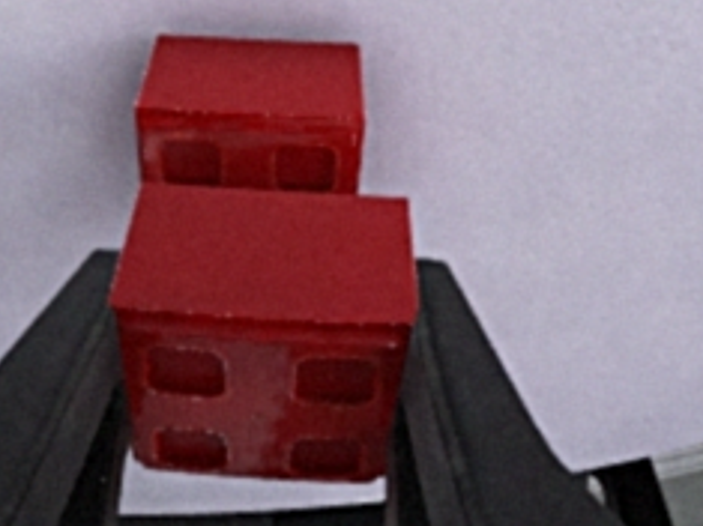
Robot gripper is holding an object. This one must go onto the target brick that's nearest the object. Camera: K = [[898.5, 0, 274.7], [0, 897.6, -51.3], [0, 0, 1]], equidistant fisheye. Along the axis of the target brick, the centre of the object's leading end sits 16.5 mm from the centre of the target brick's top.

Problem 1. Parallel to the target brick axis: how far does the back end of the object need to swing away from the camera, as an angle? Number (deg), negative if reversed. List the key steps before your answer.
Leading end at (271, 280)
20 mm back along its center line: (259, 412)
If it were straight, that would be at (262, 410)
The difference has a component of 1.5 px farther from the camera
At about 5.04 px/mm, that's 1.5 / 5.04 = 0.3 mm
Its back end leans asin(0.3 / 20) = 1° that way, so its leading end points closer to the camera
Final answer: -1
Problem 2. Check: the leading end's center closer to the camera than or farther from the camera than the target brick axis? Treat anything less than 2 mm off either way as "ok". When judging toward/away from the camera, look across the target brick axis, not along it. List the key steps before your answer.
Leading end at (271, 280), target brick at (247, 209)
Gap along the axis ≈ 16.5 mm
Pushed straight on, it lands at (276, 194)
Its miss has a component of 16.7 px closer to the camera
Scale that way ≈ 5.27 px/mm
Offset = 16.7 / 5.27 = 3.2 mm
Final answer: closer
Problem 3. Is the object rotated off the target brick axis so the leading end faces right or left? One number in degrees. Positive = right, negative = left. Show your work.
Leading end at (271, 280)
20 mm back along its center line: (259, 412)
If it were straight, that would be at (262, 410)
The difference has a component of 2.6 px left
At about 9.27 px/mm, that's 2.6 / 9.27 = 0.3 mm
Its back end leans asin(0.3 / 20) = 1° that way, so its leading end points right
Final answer: 1
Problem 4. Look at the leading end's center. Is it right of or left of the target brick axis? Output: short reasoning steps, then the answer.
Leading end at (271, 280), target brick at (247, 209)
Gap along the axis ≈ 16.5 mm
Pushed straight on, it lands at (276, 194)
Its miss has a component of 28.2 px right
Scale that way ≈ 7.19 px/mm
Offset = 28.2 / 7.19 = 3.9 mm
Final answer: right
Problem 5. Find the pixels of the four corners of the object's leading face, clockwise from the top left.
(138, 180), (410, 195), (383, 360), (155, 346)
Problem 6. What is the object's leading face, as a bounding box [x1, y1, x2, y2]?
[138, 180, 410, 360]
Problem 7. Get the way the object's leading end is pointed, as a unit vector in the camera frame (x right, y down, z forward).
[0.06, -0.45, 0.89]
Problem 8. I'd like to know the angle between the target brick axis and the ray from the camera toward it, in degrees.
43
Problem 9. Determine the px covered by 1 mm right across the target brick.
7.1
